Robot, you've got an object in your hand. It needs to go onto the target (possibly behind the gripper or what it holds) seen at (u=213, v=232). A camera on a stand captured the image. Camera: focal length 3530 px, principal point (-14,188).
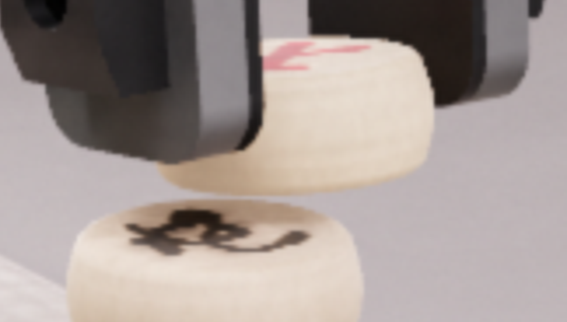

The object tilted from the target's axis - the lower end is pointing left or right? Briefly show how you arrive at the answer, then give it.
Lower end at (292,171)
10 mm back along its center line: (286,58)
If it were straight, that would be at (291,60)
The difference has a component of 5.1 px left
At about 11.63 px/mm, that's 5.1 / 11.63 = 0.4 mm
Its tail end leans asin(0.4 / 10) = 2° that way, so its lower end points right
Answer: right
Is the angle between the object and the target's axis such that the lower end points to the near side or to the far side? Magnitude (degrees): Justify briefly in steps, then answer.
If it were straight, the object would be seen about 75° from end-on
It's seen about 79° from end-on
Its tail end leans 79 - 75 = 4° to the far side, so its lower end points to the near side
Answer: near side, 4°
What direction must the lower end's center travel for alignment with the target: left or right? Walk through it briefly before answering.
Lower end at (292,171), target at (213,232)
Gap along the axis ≈ 1.8 mm
Pushed straight on, it lands at (292,191)
Its miss has a component of 80.3 px right
Scale that way ≈ 11.73 px/mm
Offset = 80.3 / 11.73 = 6.8 mm
Answer: left
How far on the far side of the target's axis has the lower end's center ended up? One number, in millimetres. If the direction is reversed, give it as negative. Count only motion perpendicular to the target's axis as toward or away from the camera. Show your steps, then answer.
Lower end at (292,171), target at (213,232)
Gap along the axis ≈ 1.8 mm
Pushed straight on, it lands at (292,191)
Its miss has a component of 39.3 px to the far side
Scale that way ≈ 3.21 px/mm
Offset = 39.3 / 3.21 = 12.2 mm
Answer: 12.2
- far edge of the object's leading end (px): (291,146)
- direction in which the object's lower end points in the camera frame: [0.07, 0.98, 0.19]
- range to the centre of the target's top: 29.7 cm
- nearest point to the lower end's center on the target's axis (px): (212,211)
